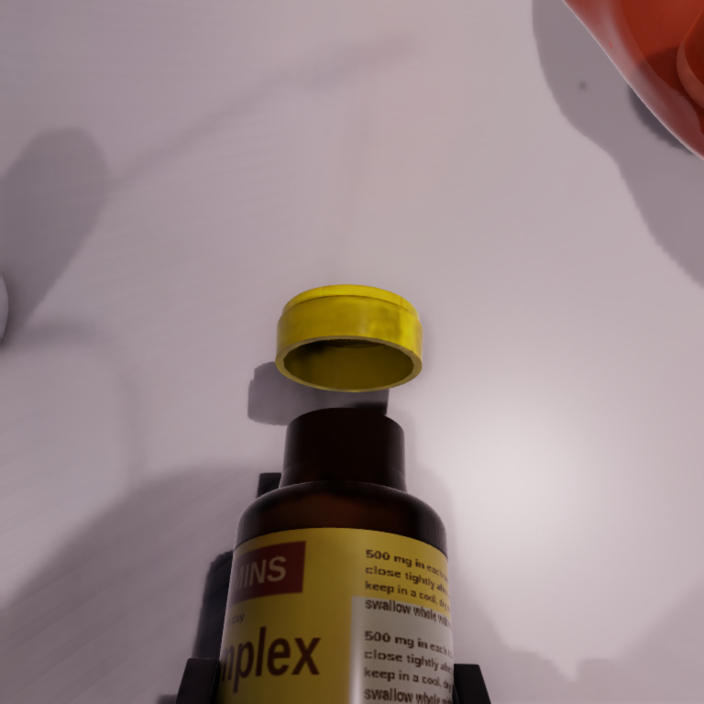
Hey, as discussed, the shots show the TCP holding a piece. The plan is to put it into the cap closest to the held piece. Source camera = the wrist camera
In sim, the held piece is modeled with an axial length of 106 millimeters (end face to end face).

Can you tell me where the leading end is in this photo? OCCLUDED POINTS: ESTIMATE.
(345, 437)
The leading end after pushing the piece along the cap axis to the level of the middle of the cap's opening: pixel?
(347, 370)
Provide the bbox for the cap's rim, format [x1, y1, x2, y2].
[283, 338, 414, 389]
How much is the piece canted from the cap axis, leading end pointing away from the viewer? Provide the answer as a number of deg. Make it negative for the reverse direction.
11
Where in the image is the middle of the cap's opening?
(348, 366)
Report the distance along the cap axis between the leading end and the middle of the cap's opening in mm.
19.0 mm
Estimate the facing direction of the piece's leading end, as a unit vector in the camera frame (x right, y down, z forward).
[0.03, -0.82, 0.57]
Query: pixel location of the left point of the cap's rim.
(282, 364)
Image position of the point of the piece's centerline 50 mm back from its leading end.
(337, 643)
